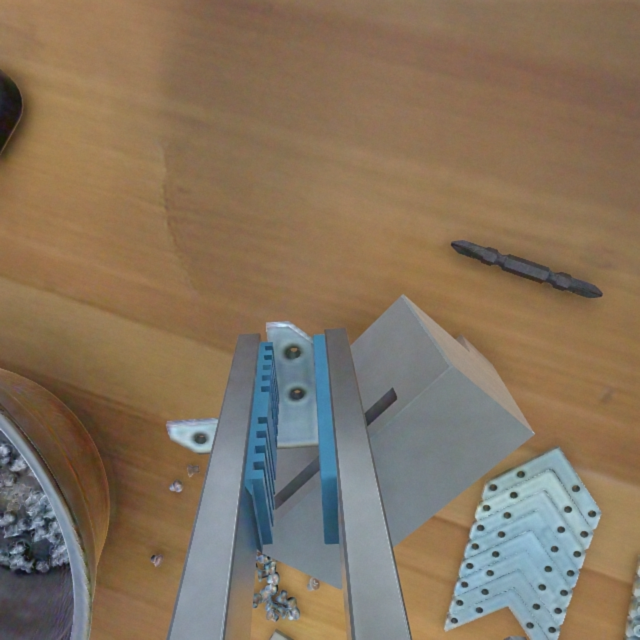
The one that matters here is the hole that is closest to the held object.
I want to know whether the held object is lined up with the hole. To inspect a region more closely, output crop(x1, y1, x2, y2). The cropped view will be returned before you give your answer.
crop(170, 310, 450, 590)
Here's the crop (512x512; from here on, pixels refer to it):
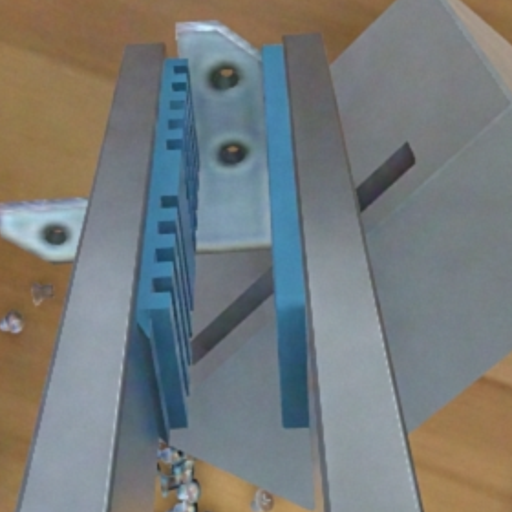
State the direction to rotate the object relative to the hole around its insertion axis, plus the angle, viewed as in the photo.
counterclockwise, 7°
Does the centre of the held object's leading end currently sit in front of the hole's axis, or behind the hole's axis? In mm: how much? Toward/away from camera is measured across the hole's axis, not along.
5.1 mm behind
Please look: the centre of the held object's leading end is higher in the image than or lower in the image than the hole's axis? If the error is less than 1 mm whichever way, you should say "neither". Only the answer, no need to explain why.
neither
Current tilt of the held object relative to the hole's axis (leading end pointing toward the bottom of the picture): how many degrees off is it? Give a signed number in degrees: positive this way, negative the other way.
-1
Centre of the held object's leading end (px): (280, 245)
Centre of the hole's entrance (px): (296, 257)
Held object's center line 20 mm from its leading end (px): (188, 190)
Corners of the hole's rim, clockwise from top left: (190, 341), (407, 140), (417, 162), (192, 367)
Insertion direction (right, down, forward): [0.73, 0.56, 0.40]
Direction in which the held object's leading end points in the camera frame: [0.73, 0.55, 0.40]
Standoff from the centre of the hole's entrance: 0.6 mm
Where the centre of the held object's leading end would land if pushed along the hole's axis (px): (283, 247)
